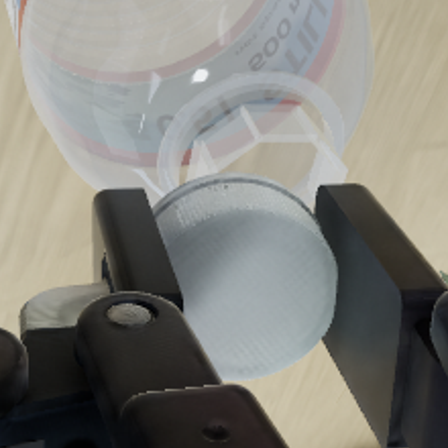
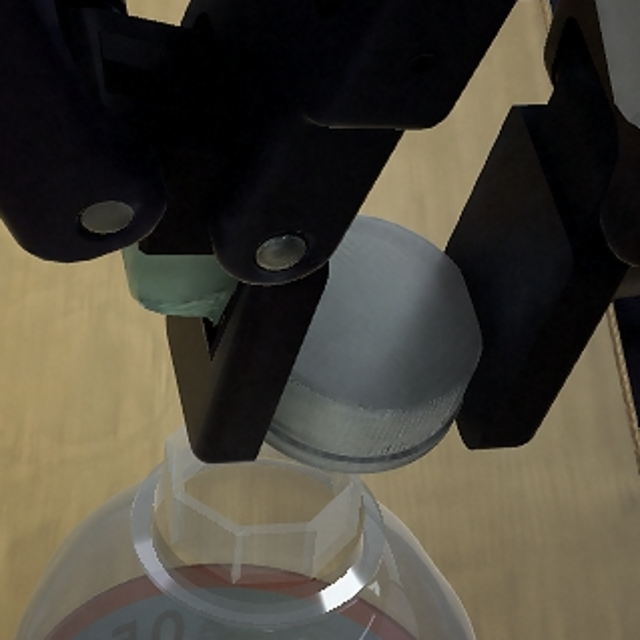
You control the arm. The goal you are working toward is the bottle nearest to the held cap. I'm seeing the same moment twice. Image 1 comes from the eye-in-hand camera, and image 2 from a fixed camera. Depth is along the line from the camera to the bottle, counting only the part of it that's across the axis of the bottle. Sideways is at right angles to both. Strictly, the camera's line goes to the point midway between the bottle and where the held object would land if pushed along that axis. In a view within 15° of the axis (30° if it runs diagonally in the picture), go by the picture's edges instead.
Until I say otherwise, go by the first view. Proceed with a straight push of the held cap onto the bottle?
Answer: Not yet. Tilt the held cap's back end 14.8° farther from the camera, pivoting on its leading end. Move the held cap 11 mm right. Then push it straight on.
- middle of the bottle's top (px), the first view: (272, 194)
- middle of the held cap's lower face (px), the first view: (225, 261)
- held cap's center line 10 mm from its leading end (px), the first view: (238, 291)
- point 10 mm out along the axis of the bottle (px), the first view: (293, 233)
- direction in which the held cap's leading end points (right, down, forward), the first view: [0.02, -0.37, 0.93]
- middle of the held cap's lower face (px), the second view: (337, 367)
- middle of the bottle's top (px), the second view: (262, 462)
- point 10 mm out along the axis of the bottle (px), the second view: (267, 402)
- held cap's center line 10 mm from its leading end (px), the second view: (359, 318)
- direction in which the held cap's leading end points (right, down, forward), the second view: [-0.11, 0.56, 0.82]
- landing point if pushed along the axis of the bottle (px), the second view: (330, 423)
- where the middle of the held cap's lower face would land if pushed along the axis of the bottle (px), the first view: (209, 224)
